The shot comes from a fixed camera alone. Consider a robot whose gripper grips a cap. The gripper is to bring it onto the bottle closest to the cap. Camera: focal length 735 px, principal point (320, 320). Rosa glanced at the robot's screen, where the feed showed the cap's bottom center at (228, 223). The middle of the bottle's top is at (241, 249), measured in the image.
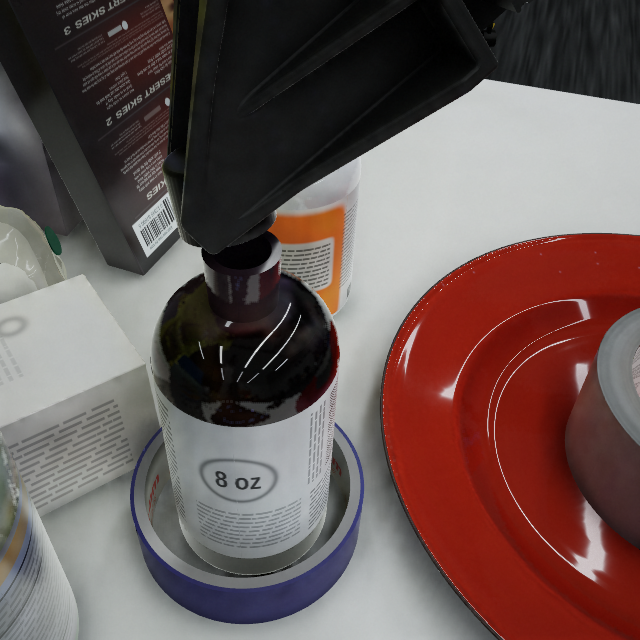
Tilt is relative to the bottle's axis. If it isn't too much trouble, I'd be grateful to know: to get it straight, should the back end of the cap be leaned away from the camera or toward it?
Toward

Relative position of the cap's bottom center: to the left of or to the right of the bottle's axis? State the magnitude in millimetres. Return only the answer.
3.3 mm left

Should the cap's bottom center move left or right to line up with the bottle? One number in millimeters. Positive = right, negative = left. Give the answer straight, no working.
3.3

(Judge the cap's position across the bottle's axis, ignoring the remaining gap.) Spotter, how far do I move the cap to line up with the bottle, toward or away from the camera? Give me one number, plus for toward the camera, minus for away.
+3.0 mm

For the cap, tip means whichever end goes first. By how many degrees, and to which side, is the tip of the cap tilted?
10° to the right

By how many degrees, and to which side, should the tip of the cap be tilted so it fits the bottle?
10° to the left

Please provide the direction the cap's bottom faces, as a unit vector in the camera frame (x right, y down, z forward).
[0.15, 0.81, 0.57]

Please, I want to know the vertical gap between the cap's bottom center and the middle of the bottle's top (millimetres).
6.7

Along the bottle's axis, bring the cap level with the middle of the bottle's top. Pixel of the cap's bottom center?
(229, 243)

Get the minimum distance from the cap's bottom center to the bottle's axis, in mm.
4.5
